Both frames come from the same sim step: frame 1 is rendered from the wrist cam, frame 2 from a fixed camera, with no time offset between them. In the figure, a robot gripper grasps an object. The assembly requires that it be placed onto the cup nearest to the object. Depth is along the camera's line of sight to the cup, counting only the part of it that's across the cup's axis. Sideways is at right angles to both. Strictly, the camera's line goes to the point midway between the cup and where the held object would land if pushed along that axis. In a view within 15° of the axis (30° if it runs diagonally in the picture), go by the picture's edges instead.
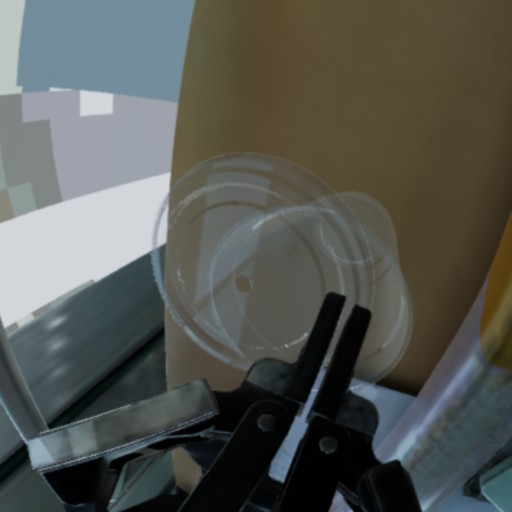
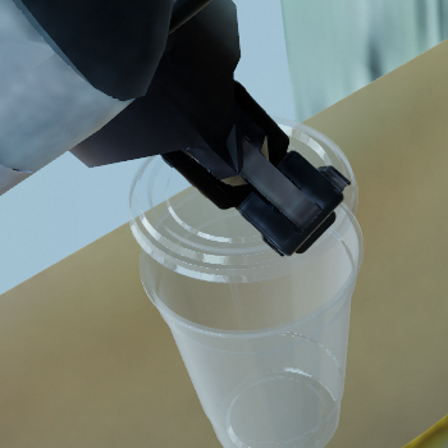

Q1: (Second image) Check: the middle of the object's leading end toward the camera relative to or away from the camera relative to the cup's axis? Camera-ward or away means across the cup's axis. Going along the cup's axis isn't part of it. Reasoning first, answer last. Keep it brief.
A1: The second image: leading end at (242, 198), cup at (251, 250)
The first image: leading end at (251, 275), cup at (300, 314)
Let g be the gap along the axis, d the offset away from the second image's camera, and s the offset to the right in the second image
s ≈ -0.1 mm
In the second image it looks 21.7 mm out along the axis: 0.71 g + 0.7 d = 21.7
In the first image it looks -24.6 mm across the axis (right is positive): -0.96 d + 0.29 s = -24.6
Solving: g = 5.3 mm, d = 25.6 mm
Final answer: Away
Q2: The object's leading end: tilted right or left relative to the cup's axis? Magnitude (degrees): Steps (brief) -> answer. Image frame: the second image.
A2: Leading end at (242, 198)
10 mm back along its center line: (240, 181)
If it were straight, that would be at (239, 180)
The difference has a component of 0.7 px right
At about 2.46 px/mm, that's 0.7 / 2.46 = 0.3 mm
Its back end leans asin(0.3 / 10) = 2° that way, so its leading end points left
Final answer: Left, 2°
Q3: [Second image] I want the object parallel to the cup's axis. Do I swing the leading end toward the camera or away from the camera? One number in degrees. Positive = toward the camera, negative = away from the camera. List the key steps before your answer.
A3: Leading end at (242, 198)
10 mm back along its center line: (240, 181)
If it were straight, that would be at (239, 180)
The difference has a component of 0.3 px toward the camera
At about 1.64 px/mm, that's 0.3 / 1.64 = 0.2 mm
Its back end leans asin(0.2 / 10) = 1° that way, so its leading end points away from the camera
Final answer: 1
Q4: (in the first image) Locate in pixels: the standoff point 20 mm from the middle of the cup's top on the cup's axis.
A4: (282, 343)
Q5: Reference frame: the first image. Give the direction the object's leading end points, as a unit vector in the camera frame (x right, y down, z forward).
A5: [0.36, -0.33, 0.87]
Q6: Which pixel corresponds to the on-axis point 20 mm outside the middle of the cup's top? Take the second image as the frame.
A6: (245, 214)
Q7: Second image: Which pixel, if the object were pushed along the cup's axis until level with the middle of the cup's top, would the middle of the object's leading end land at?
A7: (244, 207)
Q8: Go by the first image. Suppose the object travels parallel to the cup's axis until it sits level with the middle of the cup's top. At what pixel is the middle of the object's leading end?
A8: (257, 269)
